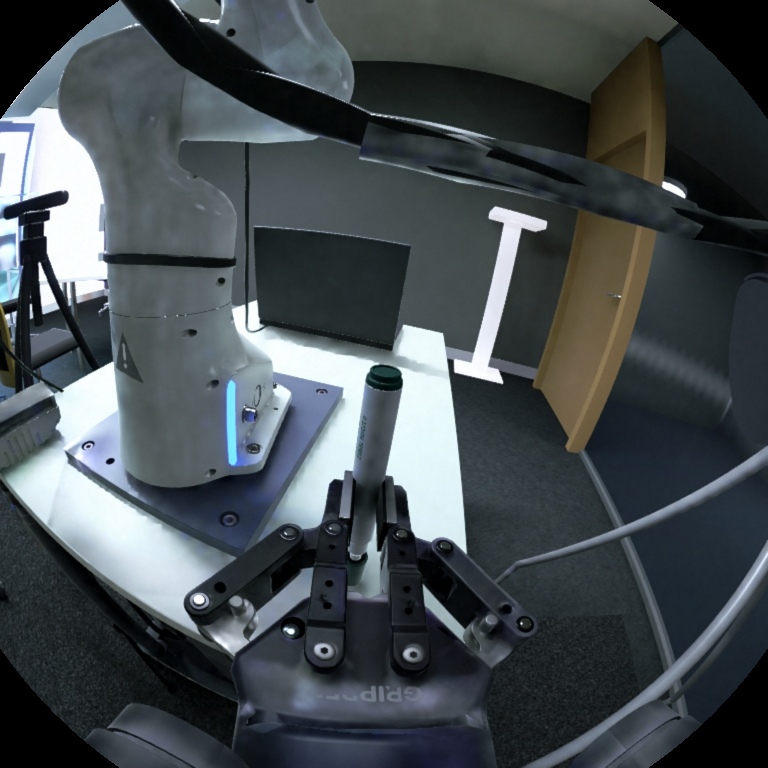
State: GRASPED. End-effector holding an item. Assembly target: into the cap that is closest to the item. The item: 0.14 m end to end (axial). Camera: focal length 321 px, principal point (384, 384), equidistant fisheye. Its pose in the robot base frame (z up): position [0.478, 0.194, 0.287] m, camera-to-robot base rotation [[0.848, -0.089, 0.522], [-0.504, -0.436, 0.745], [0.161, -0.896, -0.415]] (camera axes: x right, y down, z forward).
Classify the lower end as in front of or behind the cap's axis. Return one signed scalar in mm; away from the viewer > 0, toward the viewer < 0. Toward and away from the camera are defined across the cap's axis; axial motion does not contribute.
-6.1
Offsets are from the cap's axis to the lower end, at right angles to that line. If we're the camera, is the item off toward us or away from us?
toward us
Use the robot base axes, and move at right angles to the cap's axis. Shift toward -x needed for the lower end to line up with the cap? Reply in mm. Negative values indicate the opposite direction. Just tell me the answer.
-3.6
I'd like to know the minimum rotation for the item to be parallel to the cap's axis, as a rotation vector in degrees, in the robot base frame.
[0, 1, 0]
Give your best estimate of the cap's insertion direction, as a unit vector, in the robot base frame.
[0.00, 0.00, -1.00]
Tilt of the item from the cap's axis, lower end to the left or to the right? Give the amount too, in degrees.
right, 1°
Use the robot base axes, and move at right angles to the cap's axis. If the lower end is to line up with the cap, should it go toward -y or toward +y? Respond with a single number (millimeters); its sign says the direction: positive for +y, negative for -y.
5.0
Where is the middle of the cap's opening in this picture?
(355, 555)
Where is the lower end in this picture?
(354, 559)
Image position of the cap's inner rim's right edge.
(365, 557)
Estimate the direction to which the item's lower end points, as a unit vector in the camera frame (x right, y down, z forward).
[-0.15, 0.90, 0.42]
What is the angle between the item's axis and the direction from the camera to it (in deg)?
34°
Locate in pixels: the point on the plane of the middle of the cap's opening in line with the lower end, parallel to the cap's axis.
(354, 562)
